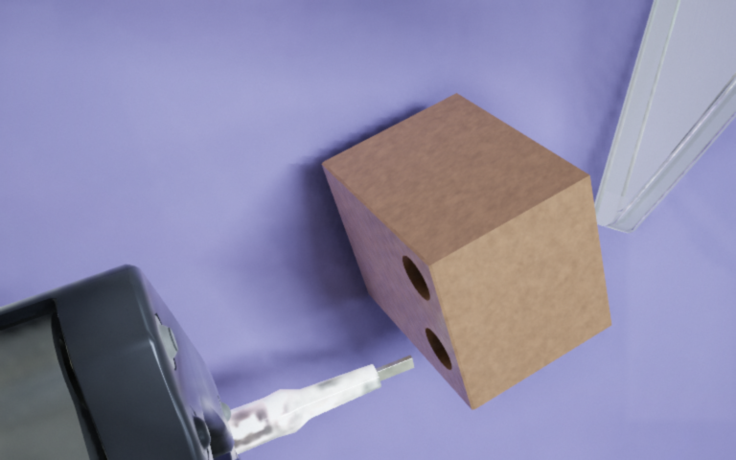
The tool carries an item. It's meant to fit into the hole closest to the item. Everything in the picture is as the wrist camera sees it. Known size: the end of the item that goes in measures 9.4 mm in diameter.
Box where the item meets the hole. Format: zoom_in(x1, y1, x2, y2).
zoom_in(270, 210, 520, 460)
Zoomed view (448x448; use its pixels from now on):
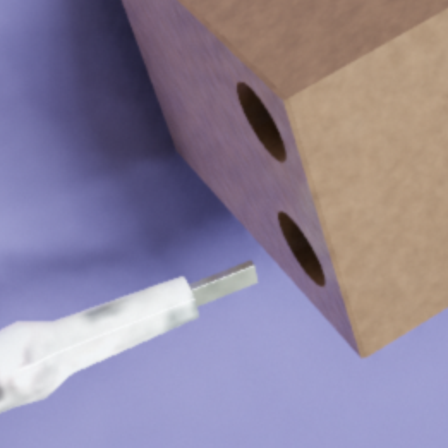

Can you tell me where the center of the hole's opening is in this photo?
[301, 249]

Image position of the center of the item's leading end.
[254, 271]

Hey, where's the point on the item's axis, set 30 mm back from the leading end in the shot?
[19, 364]

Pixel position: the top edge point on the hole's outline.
[279, 211]

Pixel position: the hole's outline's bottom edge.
[323, 287]

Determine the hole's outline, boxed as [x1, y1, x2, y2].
[277, 211, 325, 287]

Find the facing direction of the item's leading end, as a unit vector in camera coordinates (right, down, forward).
[0.92, -0.33, 0.19]

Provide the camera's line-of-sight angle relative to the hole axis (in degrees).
77°

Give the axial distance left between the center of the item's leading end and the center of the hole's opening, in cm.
0.6 cm

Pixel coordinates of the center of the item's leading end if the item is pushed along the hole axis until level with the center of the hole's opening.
[294, 247]

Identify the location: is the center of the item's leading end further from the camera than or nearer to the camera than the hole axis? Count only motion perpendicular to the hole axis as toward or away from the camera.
Further

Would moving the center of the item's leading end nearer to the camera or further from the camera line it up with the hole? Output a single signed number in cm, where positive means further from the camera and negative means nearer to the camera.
-0.3

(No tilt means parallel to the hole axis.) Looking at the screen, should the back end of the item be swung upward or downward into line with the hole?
downward

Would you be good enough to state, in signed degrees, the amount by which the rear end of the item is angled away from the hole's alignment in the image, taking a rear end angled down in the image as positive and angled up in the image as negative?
-9°

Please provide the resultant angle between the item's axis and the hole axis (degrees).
9°
